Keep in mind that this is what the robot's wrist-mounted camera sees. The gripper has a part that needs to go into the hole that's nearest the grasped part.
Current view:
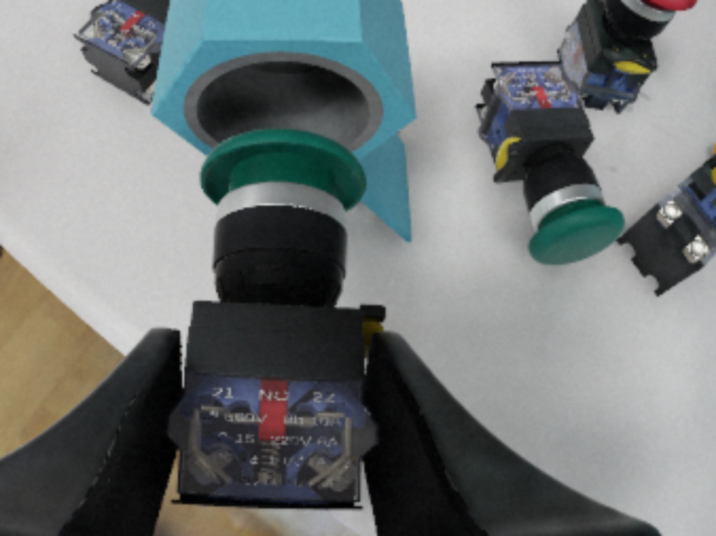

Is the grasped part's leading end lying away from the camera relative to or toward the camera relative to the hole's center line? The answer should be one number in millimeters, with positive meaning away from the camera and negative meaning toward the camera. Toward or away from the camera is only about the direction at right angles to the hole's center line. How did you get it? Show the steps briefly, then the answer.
Leading end at [283, 165], hole at [283, 116]
Gap along the axis ≈ 16.3 mm
Pushed straight in, it lands at [284, 108]
Its miss has a component of 7.8 px toward the camera
Scale that way ≈ 2.29 px/mm
Offset = 7.8 / 2.29 = 3.4 mm
=> -3.4
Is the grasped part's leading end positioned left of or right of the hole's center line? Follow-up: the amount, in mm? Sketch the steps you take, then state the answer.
Leading end at [283, 165], hole at [283, 116]
Gap along the axis ≈ 16.3 mm
Pushed straight in, it lands at [284, 108]
Its miss has a component of 1.6 px right
Scale that way ≈ 4.03 px/mm
Offset = 1.6 / 4.03 = 0.4 mm
=> Right, 0.4 mm
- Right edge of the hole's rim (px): [369, 119]
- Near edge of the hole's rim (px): [284, 61]
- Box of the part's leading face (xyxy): [209, 122, 358, 200]
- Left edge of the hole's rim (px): [196, 114]
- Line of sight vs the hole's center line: 56 degrees
